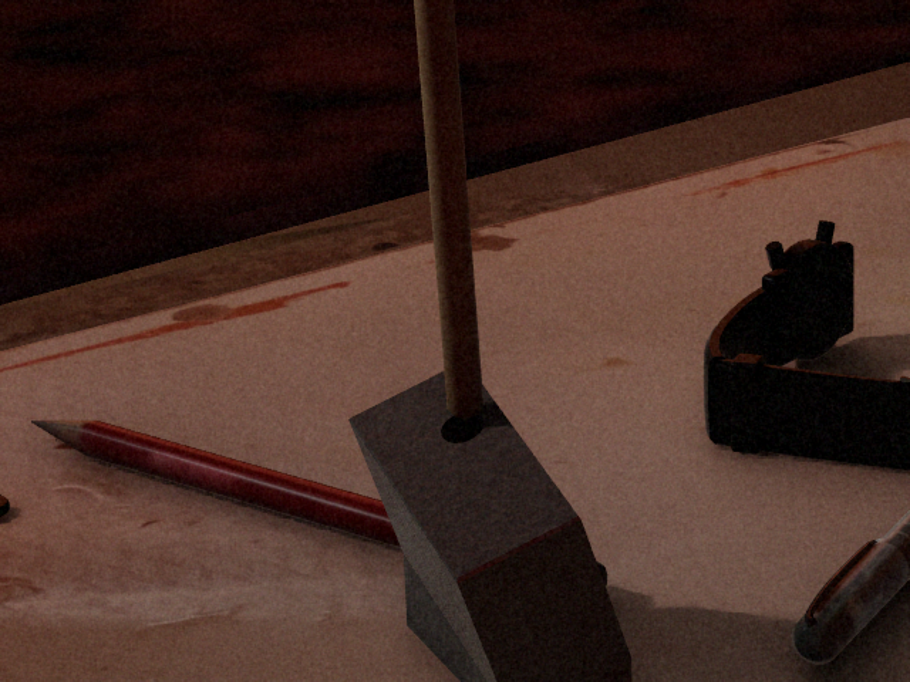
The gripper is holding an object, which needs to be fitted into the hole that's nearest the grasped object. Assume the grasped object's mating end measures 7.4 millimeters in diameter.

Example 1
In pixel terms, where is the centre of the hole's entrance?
(462, 427)
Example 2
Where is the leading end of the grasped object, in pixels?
(465, 410)
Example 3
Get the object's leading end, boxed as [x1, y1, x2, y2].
[447, 400, 484, 420]
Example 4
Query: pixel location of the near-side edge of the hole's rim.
(467, 441)
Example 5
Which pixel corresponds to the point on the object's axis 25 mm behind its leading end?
(457, 304)
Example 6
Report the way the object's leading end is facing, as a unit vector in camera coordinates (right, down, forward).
[0.07, 0.84, 0.54]
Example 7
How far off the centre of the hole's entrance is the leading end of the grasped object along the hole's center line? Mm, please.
1 mm
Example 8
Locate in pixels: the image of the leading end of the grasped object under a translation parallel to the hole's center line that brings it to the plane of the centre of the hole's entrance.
(467, 414)
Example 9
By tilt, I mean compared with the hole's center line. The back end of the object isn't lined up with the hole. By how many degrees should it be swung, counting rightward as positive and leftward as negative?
-14°
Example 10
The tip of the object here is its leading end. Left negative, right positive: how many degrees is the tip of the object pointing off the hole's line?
-14°
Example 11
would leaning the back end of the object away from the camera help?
no
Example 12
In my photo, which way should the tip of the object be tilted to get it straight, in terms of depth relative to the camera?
Away from the camera
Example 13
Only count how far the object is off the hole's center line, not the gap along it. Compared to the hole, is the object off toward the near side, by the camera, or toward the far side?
Toward the far side, 3 mm.
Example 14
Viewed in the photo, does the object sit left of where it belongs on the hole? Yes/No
No
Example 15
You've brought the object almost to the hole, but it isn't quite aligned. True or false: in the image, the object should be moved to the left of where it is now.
True
